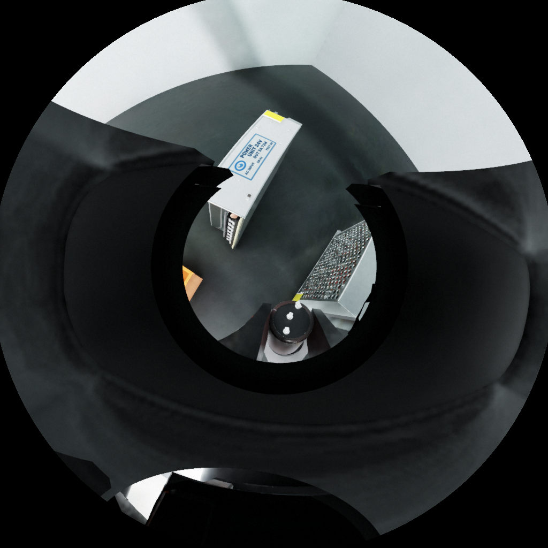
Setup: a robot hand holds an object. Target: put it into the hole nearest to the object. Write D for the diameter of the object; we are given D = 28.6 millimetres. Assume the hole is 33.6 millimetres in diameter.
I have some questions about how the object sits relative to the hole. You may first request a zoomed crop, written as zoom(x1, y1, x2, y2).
zoom(240, 300, 340, 400)
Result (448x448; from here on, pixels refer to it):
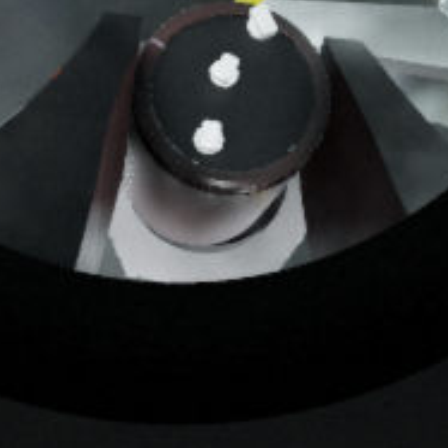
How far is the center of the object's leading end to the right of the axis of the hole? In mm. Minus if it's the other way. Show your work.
Leading end at (198, 174), hole at (205, 171)
Gap along the axis ≈ 6.5 mm
Pushed straight in, it lands at (203, 172)
Its miss has a component of 1.5 px to the left
Scale that way ≈ 4.93 px/mm
Offset = 1.5 / 4.93 = 0.3 mm
Answer: -0.3
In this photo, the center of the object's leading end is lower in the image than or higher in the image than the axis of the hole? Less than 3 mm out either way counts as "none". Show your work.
Leading end at (198, 174), hole at (205, 171)
Gap along the axis ≈ 6.5 mm
Pushed straight in, it lands at (203, 172)
Its miss has a component of 0.9 px toward the bottom of the picture
Scale that way ≈ 4.93 px/mm
Offset = 0.9 / 4.93 = 0.2 mm
Answer: none
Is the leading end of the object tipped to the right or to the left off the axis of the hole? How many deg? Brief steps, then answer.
Leading end at (198, 174)
50 mm back along its center line: (233, 90)
If it were straight, that would be at (137, 197)
The difference has a component of 91.1 px to the right
At about 7.1 px/mm, that's 91.1 / 7.1 = 12.8 mm
Its rear end leans asin(12.8 / 50) = 15° that way, so its leading end points to the left
Answer: 15° left
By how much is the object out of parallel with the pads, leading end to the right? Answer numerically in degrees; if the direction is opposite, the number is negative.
0
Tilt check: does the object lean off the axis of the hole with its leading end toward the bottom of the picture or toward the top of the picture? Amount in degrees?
17° down
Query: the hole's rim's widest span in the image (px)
165
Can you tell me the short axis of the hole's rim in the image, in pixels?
164
